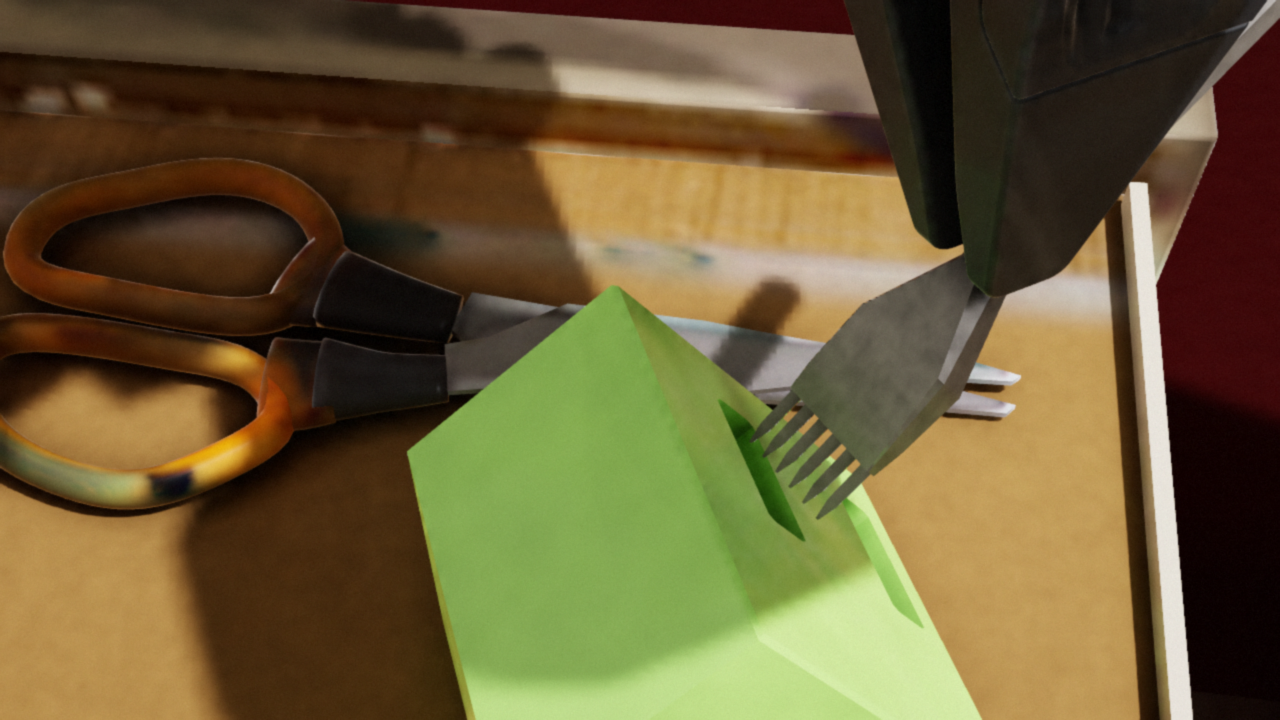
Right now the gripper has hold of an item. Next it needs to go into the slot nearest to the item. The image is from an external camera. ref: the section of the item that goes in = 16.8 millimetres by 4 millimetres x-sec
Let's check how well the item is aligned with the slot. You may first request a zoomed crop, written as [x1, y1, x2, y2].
[590, 210, 1090, 710]
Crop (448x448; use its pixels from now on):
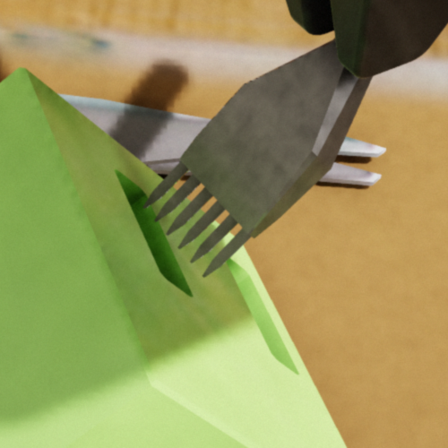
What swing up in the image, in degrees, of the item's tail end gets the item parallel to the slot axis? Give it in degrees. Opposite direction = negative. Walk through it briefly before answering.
Leading end at (172, 241)
20 mm back along its center line: (280, 131)
If it were straight, that would be at (295, 150)
The difference has a component of 23.5 px up in the image
At about 7.87 px/mm, that's 23.5 / 7.87 = 3.0 mm
Its tail end leans asin(3.0 / 20) = 9° that way, so its leading end points down in the image
=> -9
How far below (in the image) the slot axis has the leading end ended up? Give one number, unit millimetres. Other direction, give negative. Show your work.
Leading end at (172, 241), slot at (152, 231)
Gap along the axis ≈ 1.5 mm
Pushed straight in, it lands at (163, 248)
Its miss has a component of 20.0 px down in the image
Scale that way ≈ 7.69 px/mm
Offset = 20.0 / 7.69 = 2.6 mm
=> 2.6
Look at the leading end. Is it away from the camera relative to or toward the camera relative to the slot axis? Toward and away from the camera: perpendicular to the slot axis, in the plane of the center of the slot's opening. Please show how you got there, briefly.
Leading end at (172, 241), slot at (152, 231)
Gap along the axis ≈ 1.5 mm
Pushed straight in, it lands at (163, 248)
Its miss has a component of 1.5 px toward the camera
Scale that way ≈ 1.93 px/mm
Offset = 1.5 / 1.93 = 0.8 mm
=> Toward
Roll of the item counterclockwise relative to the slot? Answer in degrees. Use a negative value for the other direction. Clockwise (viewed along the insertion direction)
6
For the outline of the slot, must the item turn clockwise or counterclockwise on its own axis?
Clockwise
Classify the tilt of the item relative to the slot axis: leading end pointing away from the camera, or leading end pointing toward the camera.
Toward
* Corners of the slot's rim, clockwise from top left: (112, 165), (144, 191), (195, 300), (161, 276)
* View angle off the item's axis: 84°
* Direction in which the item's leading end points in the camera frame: [-0.69, 0.72, 0.12]
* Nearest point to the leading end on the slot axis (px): (161, 224)
